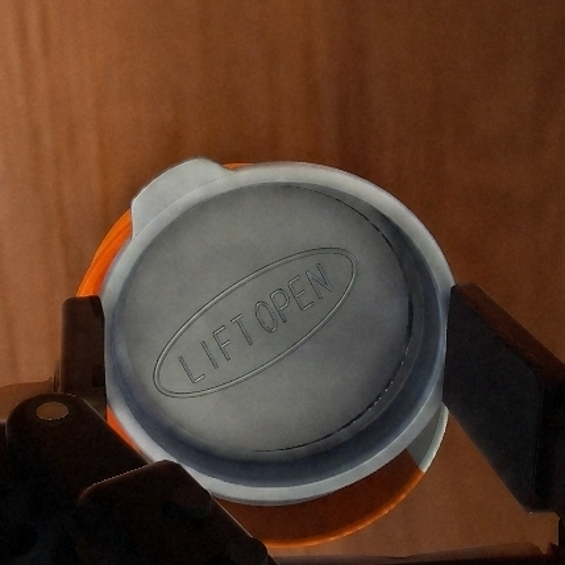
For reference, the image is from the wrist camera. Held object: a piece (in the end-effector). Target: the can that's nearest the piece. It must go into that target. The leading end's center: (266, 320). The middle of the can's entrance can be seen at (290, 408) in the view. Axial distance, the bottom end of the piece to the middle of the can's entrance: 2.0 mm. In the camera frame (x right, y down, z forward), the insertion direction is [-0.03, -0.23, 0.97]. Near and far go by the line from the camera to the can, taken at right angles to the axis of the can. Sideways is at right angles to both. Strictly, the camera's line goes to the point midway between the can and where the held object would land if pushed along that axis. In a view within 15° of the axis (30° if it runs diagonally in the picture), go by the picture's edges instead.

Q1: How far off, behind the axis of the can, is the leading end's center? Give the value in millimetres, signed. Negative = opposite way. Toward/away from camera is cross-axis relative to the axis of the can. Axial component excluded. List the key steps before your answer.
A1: Leading end at (266, 320), can at (290, 408)
Gap along the axis ≈ 2.0 mm
Pushed straight in, it lands at (264, 315)
Its miss has a component of 95.7 px toward the viewer
Scale that way ≈ 4.63 px/mm
Offset = 95.7 / 4.63 = 20.7 mm
Final answer: -20.7
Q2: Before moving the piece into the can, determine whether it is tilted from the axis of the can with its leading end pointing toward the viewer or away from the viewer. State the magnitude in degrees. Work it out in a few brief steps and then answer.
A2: If it were straight, the piece would be seen about 28° from end-on
It's seen about 27° from end-on
Its back end leans 28 - 27 = 1° toward the viewer, so its leading end points away from the viewer
Final answer: away, 1°
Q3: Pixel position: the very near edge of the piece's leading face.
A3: (200, 183)
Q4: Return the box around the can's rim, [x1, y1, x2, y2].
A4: [138, 264, 445, 544]
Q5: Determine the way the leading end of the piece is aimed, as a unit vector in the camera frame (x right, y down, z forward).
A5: [-0.02, -0.23, 0.97]
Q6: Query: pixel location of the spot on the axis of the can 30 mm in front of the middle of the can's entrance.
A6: (335, 504)
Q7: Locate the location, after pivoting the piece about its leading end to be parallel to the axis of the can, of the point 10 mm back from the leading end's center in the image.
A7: (278, 344)
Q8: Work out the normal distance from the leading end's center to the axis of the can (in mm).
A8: 20.9 mm
